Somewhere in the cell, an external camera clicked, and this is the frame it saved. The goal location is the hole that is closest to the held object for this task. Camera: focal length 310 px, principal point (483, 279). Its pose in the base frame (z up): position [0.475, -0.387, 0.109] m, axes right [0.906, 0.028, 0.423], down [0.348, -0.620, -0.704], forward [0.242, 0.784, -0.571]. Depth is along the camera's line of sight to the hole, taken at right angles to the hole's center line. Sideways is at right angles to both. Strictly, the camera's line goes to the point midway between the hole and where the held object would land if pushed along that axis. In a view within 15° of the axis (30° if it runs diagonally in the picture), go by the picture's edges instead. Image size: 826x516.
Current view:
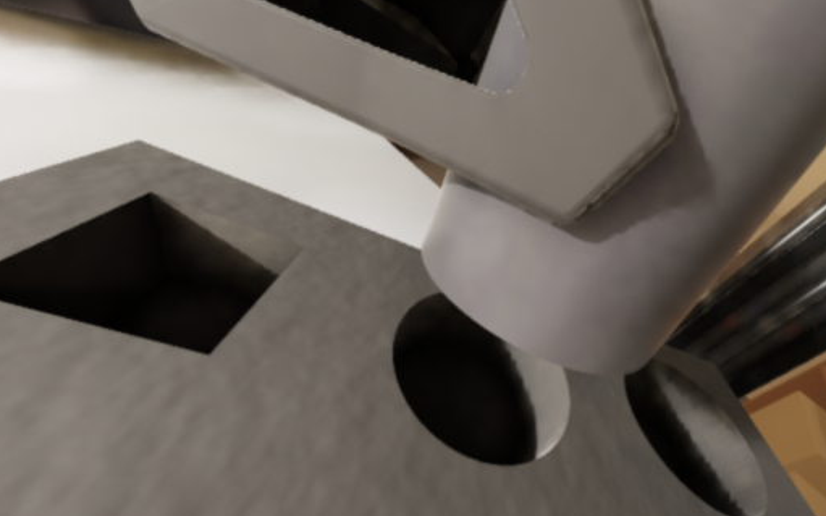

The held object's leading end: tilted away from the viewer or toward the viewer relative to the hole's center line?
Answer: toward
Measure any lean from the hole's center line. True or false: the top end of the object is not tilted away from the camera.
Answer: False
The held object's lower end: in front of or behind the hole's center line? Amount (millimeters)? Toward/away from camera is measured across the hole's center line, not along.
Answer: in front, 2.0 mm
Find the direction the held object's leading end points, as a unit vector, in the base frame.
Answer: [0.05, -0.18, -0.98]
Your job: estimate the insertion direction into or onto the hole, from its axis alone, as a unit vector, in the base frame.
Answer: [0.00, 0.00, -1.00]
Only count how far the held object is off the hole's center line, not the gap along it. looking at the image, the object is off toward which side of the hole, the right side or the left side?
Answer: the left side
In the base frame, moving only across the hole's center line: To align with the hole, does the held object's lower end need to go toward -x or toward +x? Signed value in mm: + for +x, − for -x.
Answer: 2.9
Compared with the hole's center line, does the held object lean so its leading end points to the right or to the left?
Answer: right
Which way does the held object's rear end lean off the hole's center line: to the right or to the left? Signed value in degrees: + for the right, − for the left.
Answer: -7.5
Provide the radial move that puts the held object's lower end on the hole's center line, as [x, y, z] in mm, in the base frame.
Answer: [2.9, 0.7, 0.0]
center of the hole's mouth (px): (488, 360)
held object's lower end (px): (536, 282)
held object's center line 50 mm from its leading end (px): (677, 25)
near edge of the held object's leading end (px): (491, 332)
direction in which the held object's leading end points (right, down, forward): [-0.37, 0.82, 0.43]
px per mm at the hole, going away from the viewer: 2.5
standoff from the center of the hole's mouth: 31.5 mm
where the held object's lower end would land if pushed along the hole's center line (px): (479, 359)
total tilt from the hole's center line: 10.8°
